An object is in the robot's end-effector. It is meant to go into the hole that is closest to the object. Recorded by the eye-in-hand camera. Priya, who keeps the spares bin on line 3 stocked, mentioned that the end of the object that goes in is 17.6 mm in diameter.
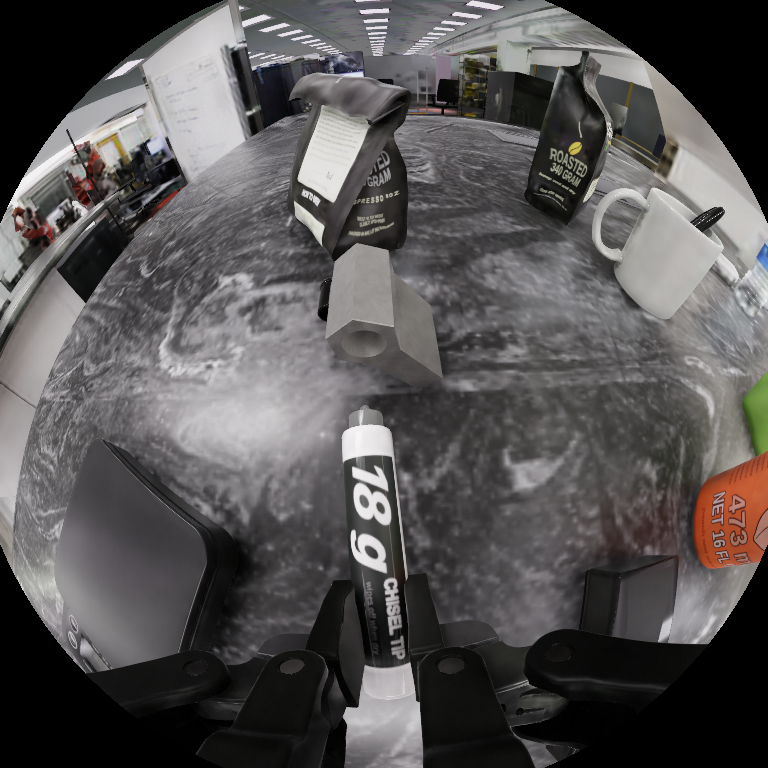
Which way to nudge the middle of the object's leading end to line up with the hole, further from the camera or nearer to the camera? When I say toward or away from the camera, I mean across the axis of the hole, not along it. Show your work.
Leading end at [364, 405], hole at [364, 344]
Gap along the axis ≈ 26.6 mm
Pushed straight in, it lands at [364, 347]
Its miss has a component of 2.6 px further from the camera
Scale that way ≈ 1.43 px/mm
Offset = 2.6 / 1.43 = 1.8 mm
Final answer: Nearer

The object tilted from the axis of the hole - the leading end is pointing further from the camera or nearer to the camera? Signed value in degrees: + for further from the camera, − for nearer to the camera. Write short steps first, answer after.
If it were straight, the object would be seen about 65° from end-on
It's seen about 63° from end-on
Its back end leans 65 - 63 = 2° nearer to the camera, so its leading end points further from the camera
Final answer: 2

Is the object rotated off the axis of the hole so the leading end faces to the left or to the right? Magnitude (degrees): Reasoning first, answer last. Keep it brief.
Leading end at [364, 405]
50 mm back along its center line: [376, 545]
If it were straight, that would be at [367, 545]
The difference has a component of 9.4 px to the right
At about 3.15 px/mm, that's 9.4 / 3.15 = 3.0 mm
Its back end leans asin(3.0 / 50) = 3° that way, so its leading end points to the left
Final answer: 3° left

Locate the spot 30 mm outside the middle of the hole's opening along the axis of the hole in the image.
[364, 412]

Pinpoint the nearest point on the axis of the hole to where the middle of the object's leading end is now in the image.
[364, 403]
